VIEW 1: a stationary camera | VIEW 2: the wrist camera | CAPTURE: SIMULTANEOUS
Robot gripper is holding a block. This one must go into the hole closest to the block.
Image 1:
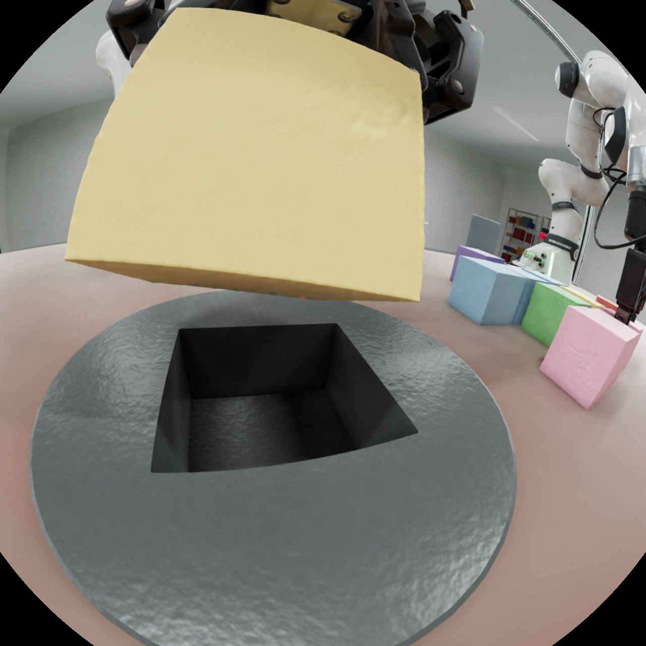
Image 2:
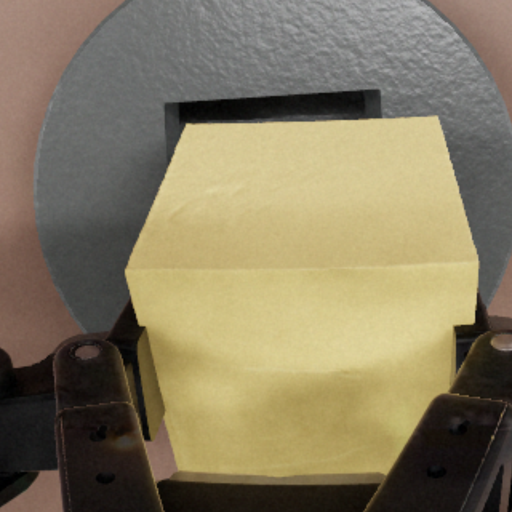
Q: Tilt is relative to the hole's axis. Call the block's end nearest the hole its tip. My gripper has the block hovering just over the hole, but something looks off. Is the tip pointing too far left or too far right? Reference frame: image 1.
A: Too far left.

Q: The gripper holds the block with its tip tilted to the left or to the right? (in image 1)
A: The tip is tilted to the left.

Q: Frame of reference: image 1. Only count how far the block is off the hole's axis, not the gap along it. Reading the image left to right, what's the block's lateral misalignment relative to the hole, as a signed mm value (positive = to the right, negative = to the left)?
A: -9.5 mm

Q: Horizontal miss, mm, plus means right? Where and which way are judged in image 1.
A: -9.5 mm

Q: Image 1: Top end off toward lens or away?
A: away
